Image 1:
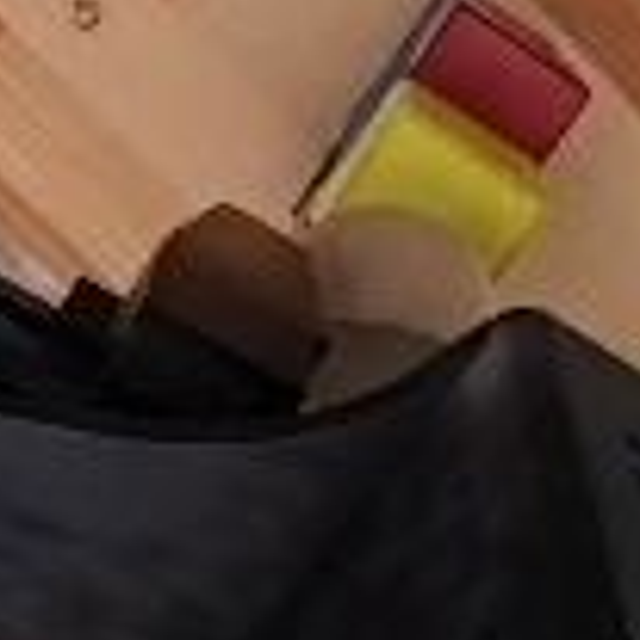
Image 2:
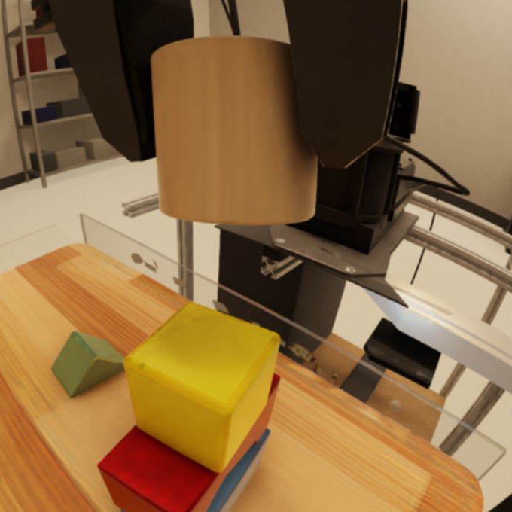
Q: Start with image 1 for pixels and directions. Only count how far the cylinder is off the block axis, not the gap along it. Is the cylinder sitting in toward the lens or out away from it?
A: out
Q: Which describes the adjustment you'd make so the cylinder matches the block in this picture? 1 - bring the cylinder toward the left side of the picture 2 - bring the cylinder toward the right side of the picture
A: 2
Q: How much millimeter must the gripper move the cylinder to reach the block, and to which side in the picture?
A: 5.1 mm to the right
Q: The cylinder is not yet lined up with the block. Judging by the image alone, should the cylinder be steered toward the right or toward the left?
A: Toward the right
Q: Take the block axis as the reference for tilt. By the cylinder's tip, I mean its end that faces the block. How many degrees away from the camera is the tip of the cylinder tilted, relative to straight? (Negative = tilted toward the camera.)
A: -9°
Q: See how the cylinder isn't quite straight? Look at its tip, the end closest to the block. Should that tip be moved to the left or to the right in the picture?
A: Right
